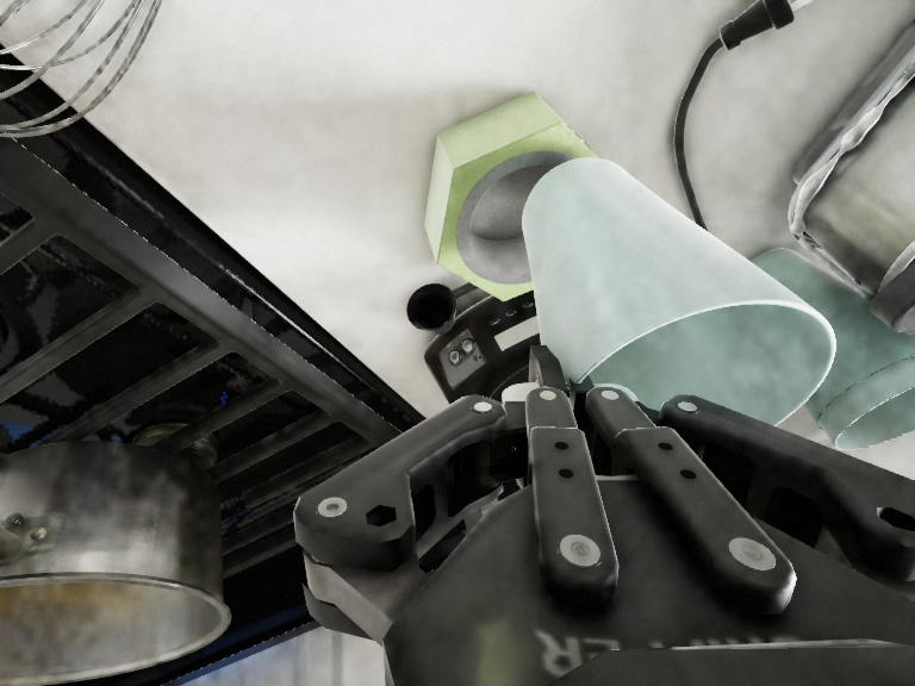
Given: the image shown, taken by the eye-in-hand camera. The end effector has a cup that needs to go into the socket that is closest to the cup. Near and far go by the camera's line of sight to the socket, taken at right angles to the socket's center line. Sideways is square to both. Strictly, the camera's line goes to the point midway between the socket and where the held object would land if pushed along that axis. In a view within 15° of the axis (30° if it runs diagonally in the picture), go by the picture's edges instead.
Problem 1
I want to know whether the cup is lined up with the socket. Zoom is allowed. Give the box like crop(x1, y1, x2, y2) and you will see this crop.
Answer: crop(370, 50, 780, 460)
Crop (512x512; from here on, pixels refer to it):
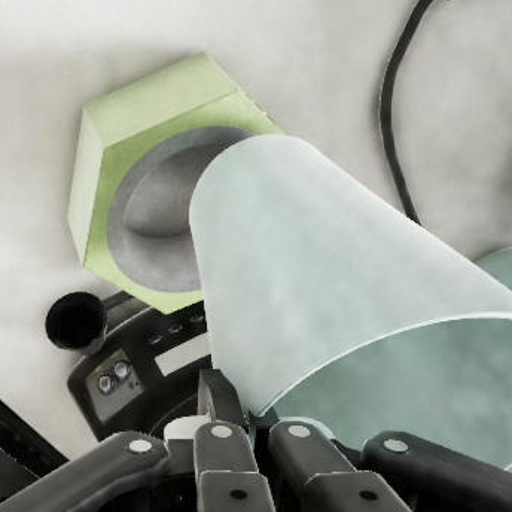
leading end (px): x=256, y=199
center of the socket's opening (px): x=197, y=218
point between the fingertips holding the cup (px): x=222, y=399
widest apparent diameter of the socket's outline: 161 px
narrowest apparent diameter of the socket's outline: 124 px
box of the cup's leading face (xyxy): [189, 133, 323, 255]
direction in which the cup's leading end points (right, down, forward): [-0.11, -0.70, 0.70]
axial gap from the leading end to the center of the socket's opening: 0.011 m
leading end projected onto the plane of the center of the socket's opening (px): x=246, y=186
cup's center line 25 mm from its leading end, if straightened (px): x=280, y=232
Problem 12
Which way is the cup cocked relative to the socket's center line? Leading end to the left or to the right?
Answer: right
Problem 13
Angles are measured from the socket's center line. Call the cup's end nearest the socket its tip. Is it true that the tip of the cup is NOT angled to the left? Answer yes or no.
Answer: yes
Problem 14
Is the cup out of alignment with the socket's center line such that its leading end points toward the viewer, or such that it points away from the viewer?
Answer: away
